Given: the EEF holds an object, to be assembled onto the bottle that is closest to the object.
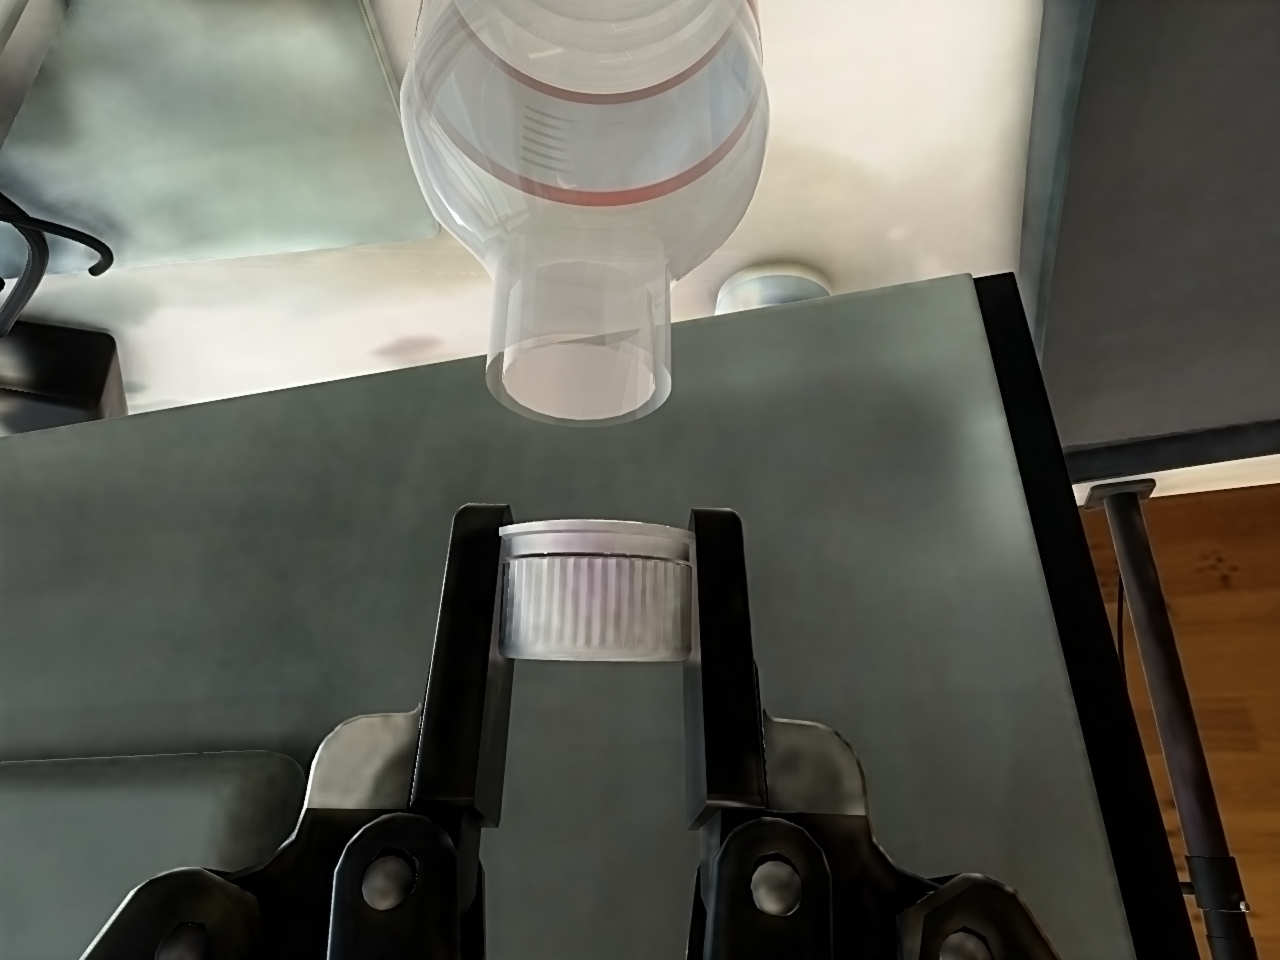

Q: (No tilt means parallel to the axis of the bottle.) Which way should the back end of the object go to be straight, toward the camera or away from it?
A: Toward the camera, by 11.7°.
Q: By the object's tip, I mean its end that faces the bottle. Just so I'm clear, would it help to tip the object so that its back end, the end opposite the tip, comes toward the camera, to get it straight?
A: Yes
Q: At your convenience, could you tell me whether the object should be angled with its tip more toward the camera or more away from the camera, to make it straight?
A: Away
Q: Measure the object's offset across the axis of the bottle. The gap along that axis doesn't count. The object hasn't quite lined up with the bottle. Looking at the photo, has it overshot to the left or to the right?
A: It has overshot to the right.
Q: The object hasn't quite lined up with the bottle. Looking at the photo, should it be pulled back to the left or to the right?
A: It should be pulled back to the left.
